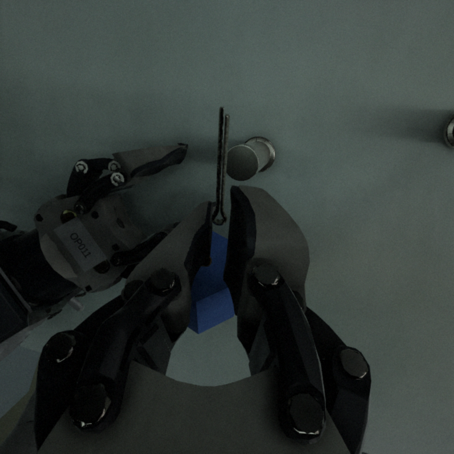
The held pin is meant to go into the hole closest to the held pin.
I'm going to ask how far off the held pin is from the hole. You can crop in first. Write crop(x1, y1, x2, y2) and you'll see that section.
crop(140, 150, 290, 300)
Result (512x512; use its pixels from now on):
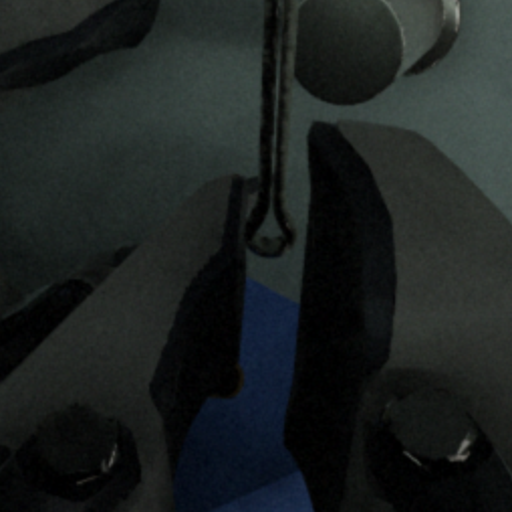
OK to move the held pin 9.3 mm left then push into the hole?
Not yet. Swing the held pin's back end 12° toward the camera, pivoting on its leading end. Then make that move, and guide it straight in.
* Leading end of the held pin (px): [268, 255]
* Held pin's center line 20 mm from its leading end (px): [274, 131]
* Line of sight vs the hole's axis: 33°
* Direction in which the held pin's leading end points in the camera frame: [-0.06, 0.79, 0.60]
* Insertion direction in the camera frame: [-0.06, 0.65, 0.76]
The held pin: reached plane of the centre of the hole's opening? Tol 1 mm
No
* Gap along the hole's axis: 31.9 mm
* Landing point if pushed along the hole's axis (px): [262, 378]
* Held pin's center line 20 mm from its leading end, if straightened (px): [274, 151]
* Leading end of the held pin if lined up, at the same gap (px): [203, 253]
